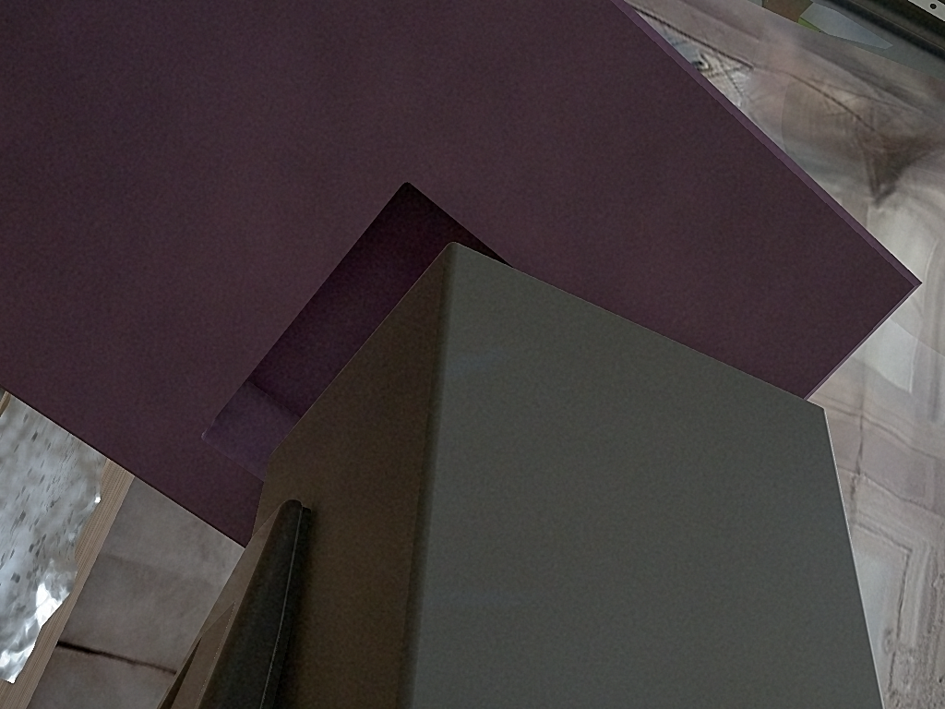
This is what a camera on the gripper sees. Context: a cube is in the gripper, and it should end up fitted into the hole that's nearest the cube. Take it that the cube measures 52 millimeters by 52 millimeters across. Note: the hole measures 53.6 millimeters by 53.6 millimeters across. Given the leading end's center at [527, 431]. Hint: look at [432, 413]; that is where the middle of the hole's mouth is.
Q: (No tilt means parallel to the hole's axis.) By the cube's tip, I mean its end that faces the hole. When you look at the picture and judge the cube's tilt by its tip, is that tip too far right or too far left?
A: The tip is too far right.
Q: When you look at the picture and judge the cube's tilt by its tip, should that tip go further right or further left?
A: The tip should go further left.
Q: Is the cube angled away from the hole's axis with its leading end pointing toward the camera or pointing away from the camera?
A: toward
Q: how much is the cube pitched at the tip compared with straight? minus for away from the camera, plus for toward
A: +34°
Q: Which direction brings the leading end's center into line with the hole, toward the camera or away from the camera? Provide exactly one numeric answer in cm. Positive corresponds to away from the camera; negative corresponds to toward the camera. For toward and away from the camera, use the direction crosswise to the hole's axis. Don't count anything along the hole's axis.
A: 0.77
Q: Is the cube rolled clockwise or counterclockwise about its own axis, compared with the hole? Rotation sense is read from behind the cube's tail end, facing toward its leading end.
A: counterclockwise
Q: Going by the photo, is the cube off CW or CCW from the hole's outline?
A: It's off 9° CCW.
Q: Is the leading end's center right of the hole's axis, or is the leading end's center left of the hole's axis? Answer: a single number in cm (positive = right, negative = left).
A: 1.33
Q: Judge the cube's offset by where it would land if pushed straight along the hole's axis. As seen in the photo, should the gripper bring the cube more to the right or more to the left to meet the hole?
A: It should bring it more to the left.
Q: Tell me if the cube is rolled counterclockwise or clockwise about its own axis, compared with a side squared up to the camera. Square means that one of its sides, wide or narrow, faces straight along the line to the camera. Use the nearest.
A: clockwise
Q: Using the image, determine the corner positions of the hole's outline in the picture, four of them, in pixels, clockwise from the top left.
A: [406, 179], [663, 390], [454, 612], [199, 437]
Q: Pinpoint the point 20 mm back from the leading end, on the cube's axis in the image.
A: [522, 577]
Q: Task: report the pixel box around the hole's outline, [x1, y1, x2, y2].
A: [199, 179, 663, 612]
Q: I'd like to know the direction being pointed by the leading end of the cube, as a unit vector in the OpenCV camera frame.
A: [0.06, -0.80, 0.60]
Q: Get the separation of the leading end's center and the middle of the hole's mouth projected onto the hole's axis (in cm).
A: 2.92 cm
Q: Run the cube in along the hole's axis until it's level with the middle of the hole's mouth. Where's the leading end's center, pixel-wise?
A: [508, 359]
